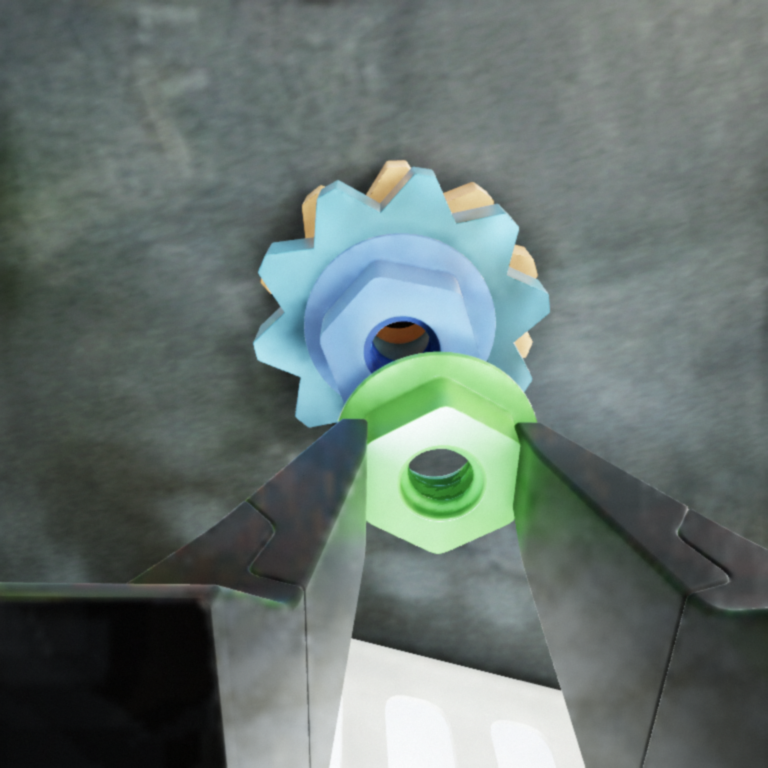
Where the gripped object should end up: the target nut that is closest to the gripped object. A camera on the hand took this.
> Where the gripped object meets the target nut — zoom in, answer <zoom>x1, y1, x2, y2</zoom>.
<zoom>220, 150, 640, 570</zoom>
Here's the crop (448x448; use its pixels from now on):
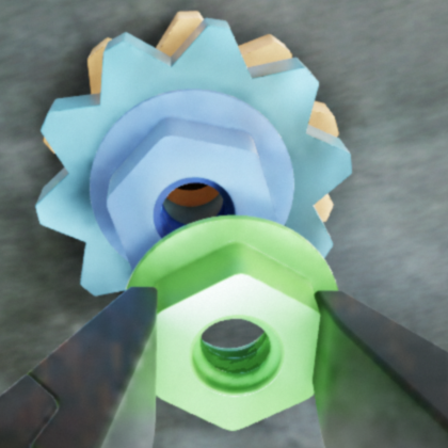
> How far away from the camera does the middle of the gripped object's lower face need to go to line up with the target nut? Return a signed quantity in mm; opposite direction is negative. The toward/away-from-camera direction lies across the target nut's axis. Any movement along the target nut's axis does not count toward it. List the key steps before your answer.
Leading end at [230, 312], target nut at [194, 217]
Gap along the axis ≈ 2.7 mm
Pushed straight on, it lands at [228, 304]
Its miss has a component of 90.9 px away from the camera
Scale that way ≈ 5.71 px/mm
Offset = 90.9 / 5.71 = 15.9 mm
Answer: -15.9
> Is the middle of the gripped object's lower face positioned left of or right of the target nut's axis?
Right
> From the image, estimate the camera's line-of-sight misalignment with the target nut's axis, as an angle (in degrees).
23
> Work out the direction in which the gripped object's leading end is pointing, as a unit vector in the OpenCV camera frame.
[-0.01, -0.43, 0.90]
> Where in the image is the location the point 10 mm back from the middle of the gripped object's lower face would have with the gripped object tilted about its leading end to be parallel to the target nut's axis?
[235, 347]
